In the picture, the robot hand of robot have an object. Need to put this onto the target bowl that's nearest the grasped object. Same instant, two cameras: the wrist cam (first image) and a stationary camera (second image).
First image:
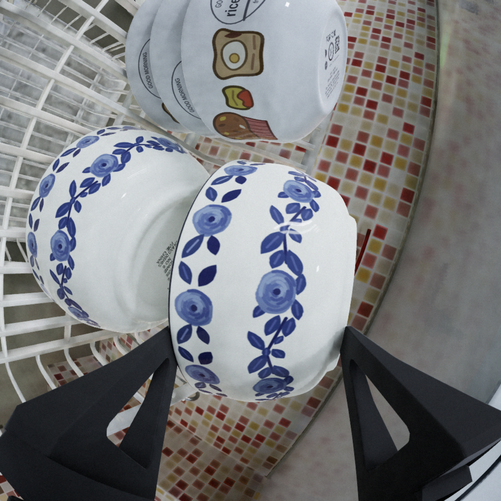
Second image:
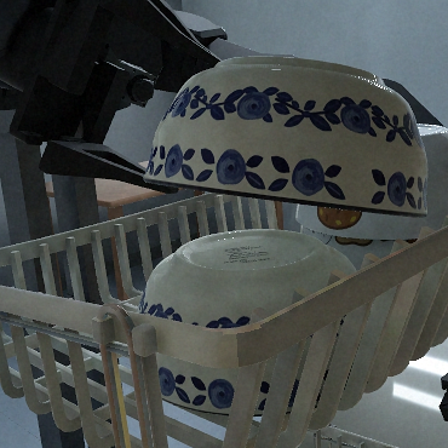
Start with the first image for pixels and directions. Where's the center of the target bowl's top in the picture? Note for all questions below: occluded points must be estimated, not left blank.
(180, 259)
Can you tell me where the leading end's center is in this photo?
(242, 279)
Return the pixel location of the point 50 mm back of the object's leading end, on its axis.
(317, 290)
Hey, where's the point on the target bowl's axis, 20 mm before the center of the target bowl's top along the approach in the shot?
(205, 272)
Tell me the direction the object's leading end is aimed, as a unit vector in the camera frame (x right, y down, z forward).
[-0.93, -0.10, 0.36]
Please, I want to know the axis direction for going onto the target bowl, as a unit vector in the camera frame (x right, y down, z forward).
[-0.86, -0.36, 0.36]
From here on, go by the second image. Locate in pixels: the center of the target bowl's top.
(248, 248)
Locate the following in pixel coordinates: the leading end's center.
(281, 199)
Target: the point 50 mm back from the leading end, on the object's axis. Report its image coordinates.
(293, 108)
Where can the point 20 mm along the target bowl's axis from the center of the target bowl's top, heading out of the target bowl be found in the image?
(246, 215)
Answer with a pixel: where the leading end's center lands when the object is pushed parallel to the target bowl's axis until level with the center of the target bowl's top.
(283, 255)
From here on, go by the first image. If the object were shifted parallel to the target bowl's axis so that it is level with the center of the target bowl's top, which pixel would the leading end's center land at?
(203, 260)
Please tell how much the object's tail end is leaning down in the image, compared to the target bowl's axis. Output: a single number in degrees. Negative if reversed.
-15
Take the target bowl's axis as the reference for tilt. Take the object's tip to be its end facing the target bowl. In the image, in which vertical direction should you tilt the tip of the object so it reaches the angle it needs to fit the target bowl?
Up
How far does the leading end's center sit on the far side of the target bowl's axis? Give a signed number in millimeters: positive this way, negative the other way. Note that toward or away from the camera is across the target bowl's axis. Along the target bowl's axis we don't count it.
26.9
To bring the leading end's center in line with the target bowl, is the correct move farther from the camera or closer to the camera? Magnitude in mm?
closer, 26.9 mm
